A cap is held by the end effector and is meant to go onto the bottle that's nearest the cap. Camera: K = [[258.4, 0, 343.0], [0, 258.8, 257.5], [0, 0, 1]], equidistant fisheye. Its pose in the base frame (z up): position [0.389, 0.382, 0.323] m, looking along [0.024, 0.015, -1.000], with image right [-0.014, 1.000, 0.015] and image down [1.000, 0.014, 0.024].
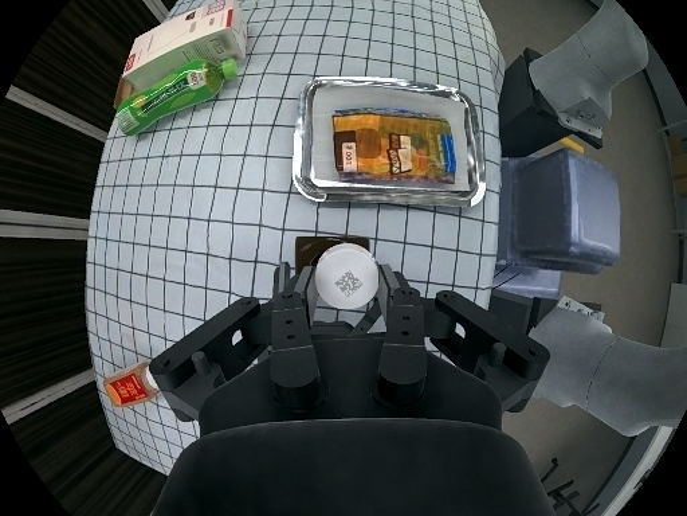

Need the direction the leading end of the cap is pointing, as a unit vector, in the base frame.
[-0.23, 0.02, -0.97]
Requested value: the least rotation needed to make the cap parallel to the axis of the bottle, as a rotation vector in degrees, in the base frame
[-1, -13, 0]
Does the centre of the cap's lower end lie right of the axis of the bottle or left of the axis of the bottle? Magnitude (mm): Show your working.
Leading end at x=347, y=273, bottle at x=330, y=273
Gap along the axis ≈ 9.4 mm
Pushed straight on, it lands at x=346, y=272
Its miss has a component of 16.0 px right
Scale that way ≈ 1.52 px/mm
Offset = 16.0 / 1.52 = 10.5 mm
Final answer: 10.5 mm right
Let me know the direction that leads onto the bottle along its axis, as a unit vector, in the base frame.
[0.00, 0.00, -1.00]
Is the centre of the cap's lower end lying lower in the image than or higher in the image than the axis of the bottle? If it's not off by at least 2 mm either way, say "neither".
neither
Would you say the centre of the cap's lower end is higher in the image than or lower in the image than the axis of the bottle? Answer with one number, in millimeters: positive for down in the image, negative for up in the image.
-0.3
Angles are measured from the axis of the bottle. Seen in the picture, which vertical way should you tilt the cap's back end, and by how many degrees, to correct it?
Up, 13°
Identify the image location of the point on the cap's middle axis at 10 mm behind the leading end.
x=347, y=279
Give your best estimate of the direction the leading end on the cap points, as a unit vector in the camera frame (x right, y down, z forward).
[0.01, -0.26, 0.97]
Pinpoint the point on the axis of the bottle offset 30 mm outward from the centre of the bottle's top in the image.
x=328, y=277
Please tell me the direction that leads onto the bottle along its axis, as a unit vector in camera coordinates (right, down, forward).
[-0.01, -0.02, 1.00]
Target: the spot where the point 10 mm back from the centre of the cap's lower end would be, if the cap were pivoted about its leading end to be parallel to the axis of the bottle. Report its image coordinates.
x=347, y=275
